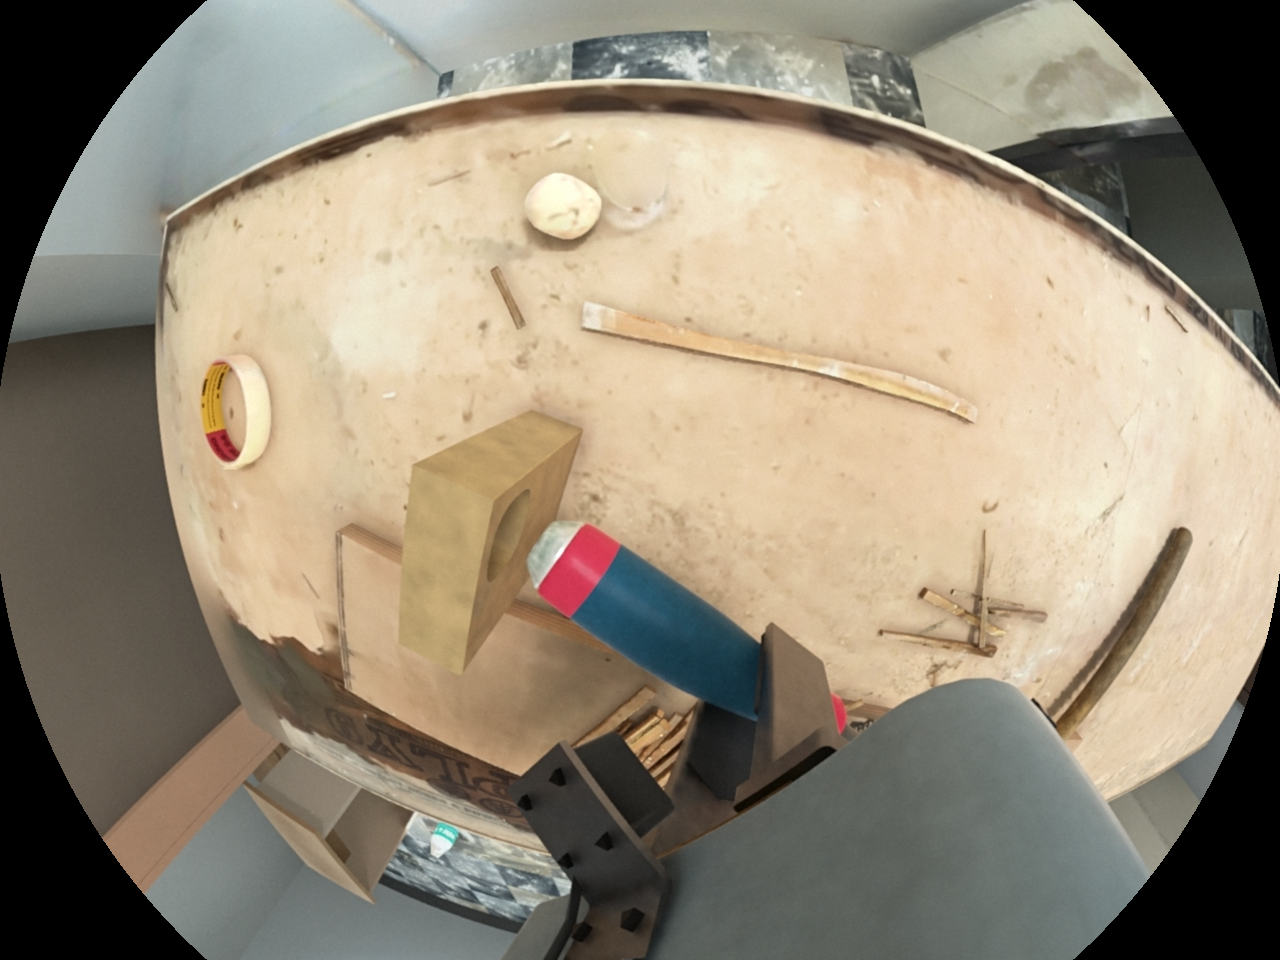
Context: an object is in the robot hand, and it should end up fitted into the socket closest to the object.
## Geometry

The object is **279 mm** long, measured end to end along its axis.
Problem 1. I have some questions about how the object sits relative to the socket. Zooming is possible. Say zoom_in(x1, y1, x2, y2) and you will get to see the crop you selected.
zoom_in(330, 390, 830, 890)
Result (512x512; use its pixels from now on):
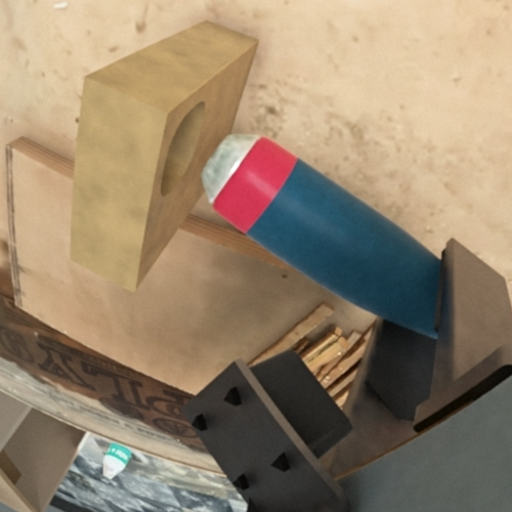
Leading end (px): (213, 153)
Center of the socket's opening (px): (183, 148)
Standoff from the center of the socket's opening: 10.7 mm
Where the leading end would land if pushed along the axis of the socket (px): (186, 142)
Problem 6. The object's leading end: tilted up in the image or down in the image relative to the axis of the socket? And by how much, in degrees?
Up, 13.9°
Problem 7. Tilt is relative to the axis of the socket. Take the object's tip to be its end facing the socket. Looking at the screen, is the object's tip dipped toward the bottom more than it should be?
No
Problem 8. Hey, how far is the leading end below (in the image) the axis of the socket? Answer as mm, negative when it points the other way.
-2.6
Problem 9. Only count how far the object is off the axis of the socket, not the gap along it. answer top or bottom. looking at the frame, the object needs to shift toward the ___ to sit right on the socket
bottom
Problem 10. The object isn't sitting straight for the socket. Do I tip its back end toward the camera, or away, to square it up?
Toward
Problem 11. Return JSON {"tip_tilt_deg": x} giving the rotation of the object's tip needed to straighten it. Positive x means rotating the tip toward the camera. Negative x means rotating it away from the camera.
{"tip_tilt_deg": -6.4}
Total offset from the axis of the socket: 2.6 mm
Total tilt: 15.3°
